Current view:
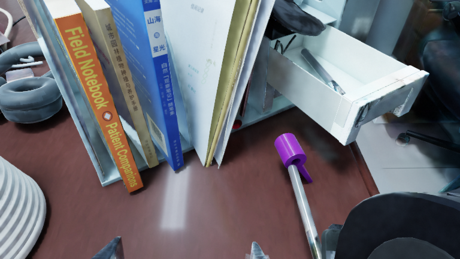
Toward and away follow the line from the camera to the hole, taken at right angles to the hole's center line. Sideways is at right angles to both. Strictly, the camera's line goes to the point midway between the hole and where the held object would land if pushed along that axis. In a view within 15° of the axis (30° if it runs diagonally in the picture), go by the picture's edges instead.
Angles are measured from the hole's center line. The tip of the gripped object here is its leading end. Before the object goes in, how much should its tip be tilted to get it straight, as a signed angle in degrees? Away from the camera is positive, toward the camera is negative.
-11°
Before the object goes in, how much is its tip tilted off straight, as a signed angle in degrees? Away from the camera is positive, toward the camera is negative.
+11°
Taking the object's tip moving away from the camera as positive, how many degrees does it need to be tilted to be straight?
-11°
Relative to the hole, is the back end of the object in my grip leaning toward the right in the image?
No
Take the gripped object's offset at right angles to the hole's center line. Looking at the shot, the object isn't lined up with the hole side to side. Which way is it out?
Left
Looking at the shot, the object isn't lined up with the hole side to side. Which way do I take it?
Right
